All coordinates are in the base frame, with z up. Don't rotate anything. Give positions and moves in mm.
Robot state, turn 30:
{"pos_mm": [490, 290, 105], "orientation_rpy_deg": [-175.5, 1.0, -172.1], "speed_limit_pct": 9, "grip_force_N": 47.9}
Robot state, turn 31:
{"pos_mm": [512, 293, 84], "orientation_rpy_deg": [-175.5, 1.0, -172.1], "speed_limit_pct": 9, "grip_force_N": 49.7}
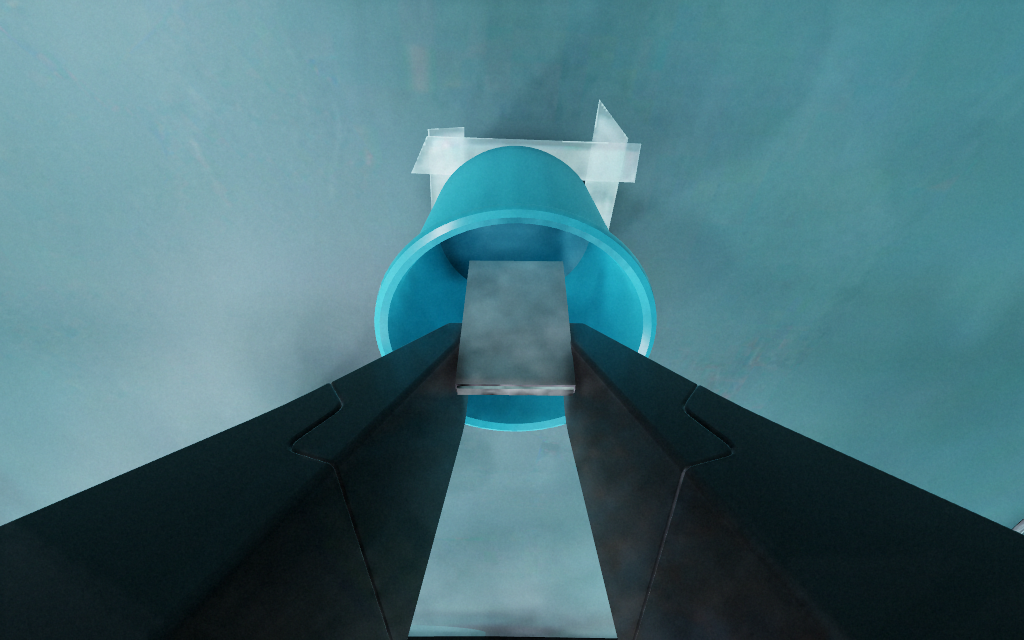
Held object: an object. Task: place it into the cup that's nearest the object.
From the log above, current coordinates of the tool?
[512, 293, 84]

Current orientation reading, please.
[-175.5, 1.0, -172.1]

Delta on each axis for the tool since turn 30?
[22, 3, -21]
